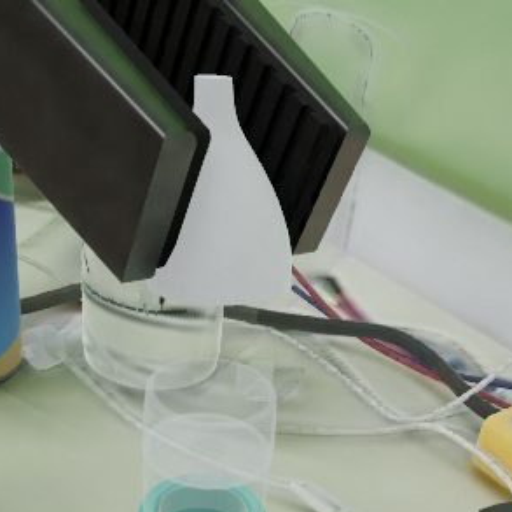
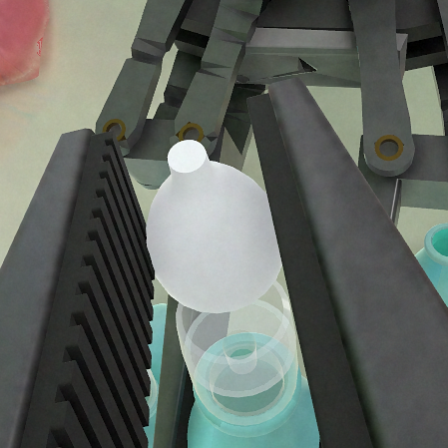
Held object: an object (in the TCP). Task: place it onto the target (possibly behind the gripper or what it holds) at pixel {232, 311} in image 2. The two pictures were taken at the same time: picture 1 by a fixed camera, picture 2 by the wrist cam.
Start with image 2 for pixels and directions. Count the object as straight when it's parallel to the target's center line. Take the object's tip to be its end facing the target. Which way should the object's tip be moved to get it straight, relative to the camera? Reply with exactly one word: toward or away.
toward

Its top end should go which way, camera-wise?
Away from the camera.

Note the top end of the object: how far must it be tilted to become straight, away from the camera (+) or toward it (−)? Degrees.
11.7°

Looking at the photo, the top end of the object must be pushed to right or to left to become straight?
right

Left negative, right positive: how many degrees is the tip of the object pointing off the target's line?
2.4°

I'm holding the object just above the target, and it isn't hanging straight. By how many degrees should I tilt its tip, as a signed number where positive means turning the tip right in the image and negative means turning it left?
-2.4°
